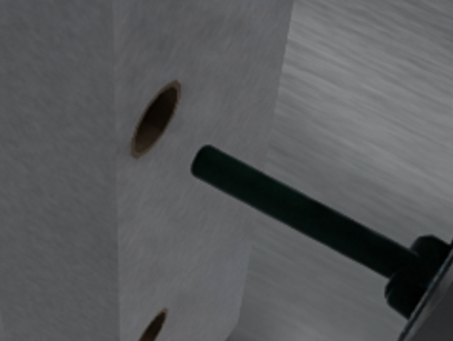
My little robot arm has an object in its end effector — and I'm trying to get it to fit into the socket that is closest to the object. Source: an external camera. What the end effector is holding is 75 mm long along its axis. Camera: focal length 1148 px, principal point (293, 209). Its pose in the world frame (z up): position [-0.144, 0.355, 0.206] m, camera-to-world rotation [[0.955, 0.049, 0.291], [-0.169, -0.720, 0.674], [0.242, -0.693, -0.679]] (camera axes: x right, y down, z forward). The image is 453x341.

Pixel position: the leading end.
(195, 157)
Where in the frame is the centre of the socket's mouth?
(156, 119)
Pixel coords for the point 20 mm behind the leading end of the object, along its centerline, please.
(336, 236)
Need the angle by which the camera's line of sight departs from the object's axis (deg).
78.4
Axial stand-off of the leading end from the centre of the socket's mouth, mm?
5.7 mm
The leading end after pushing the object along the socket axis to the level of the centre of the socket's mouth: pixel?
(157, 135)
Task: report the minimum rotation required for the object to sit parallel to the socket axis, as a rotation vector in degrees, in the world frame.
[-2, -3, -3]
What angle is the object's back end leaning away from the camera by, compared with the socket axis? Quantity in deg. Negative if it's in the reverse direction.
4.3
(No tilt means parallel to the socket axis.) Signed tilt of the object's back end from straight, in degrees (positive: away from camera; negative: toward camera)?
+4.3°
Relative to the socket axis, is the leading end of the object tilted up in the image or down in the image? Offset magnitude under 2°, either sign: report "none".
none
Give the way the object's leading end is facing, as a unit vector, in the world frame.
[-0.82, 0.57, 0.06]
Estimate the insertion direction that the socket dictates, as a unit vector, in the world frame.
[-0.79, 0.61, 0.00]
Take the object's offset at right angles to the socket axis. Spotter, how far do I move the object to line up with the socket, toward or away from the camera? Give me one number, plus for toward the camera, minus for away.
+3.5 mm
